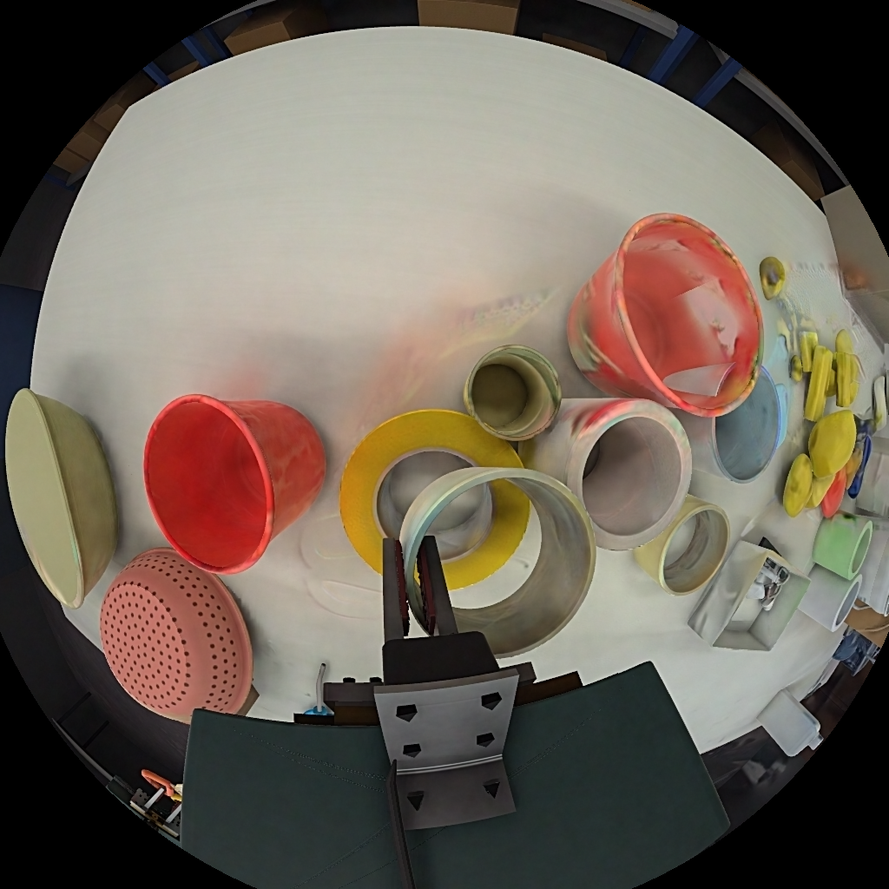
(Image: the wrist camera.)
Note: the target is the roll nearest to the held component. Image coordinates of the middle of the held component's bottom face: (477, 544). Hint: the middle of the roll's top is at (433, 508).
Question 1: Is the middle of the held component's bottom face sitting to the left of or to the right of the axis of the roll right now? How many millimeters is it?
26.3 mm right
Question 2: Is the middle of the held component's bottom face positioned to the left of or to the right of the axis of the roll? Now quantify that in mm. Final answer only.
26.3 mm right
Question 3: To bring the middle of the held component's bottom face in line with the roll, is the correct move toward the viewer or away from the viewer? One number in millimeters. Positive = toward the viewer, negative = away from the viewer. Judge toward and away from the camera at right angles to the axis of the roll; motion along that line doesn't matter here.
+10.8
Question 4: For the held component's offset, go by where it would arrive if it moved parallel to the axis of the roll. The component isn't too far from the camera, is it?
Yes, it is.
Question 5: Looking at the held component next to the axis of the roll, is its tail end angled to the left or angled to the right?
Right
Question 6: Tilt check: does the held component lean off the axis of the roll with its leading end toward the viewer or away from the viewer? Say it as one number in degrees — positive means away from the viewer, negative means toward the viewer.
+10.2
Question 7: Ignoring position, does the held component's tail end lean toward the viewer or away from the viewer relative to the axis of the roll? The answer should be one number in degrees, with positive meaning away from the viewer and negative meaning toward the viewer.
-10.2
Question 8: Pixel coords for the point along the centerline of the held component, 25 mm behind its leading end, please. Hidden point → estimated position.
(490, 555)
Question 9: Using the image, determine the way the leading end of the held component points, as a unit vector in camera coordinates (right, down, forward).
[-0.17, 0.06, 0.98]
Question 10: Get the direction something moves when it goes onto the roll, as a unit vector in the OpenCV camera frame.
[0.01, -0.13, 0.99]
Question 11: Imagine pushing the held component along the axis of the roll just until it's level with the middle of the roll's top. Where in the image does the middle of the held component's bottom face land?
(472, 521)
